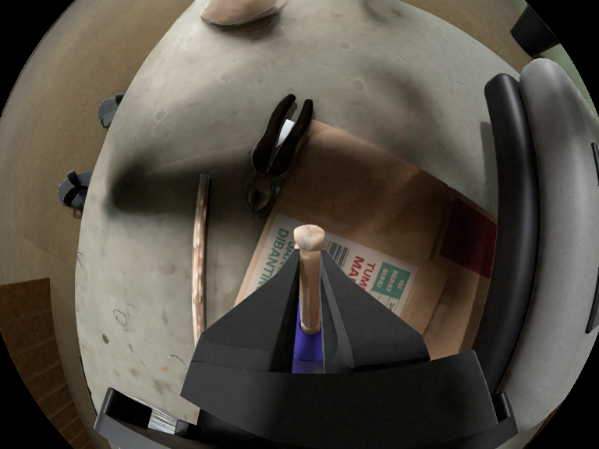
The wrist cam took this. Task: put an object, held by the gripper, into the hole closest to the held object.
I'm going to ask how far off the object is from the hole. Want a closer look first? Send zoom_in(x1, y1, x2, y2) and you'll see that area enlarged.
zoom_in(260, 230, 370, 340)
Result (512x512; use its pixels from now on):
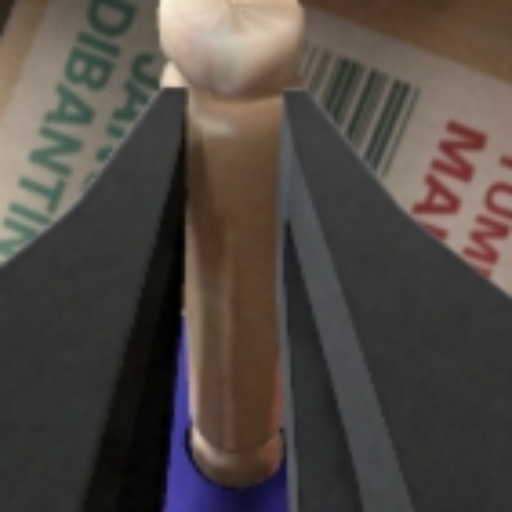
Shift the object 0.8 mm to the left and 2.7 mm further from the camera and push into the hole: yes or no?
No. Tilt the object's tail end 7.2 degrees to the right and 3.6 degrees nearer to the camera, pivoting on its leading end. Then make that move, and guide it straight in.
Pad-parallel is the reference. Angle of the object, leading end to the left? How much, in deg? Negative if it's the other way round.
-2.1
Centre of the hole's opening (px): (232, 447)
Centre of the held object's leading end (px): (236, 452)
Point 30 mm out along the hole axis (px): (254, 339)
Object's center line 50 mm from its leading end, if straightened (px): (279, 246)
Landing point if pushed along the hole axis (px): (234, 461)
